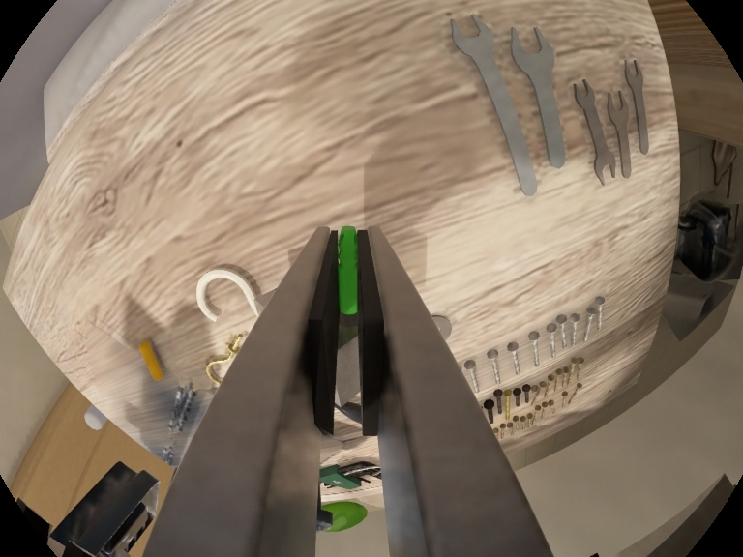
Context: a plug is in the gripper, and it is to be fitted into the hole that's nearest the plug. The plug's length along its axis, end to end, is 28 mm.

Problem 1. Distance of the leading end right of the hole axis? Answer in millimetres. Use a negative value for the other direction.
0.4
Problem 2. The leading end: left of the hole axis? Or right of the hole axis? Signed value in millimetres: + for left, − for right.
-0.4
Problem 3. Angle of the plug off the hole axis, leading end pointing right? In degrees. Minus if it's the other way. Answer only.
-4.0
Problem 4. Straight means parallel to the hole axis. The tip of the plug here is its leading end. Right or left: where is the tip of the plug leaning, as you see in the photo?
left
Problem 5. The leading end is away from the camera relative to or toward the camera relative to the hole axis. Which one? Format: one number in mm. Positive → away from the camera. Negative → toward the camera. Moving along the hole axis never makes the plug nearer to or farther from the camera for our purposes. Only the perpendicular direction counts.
0.1
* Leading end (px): (349, 308)
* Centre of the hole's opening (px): (349, 318)
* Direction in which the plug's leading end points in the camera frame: [-0.03, 0.87, 0.50]
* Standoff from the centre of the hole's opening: 4.2 mm
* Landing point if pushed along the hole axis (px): (350, 318)
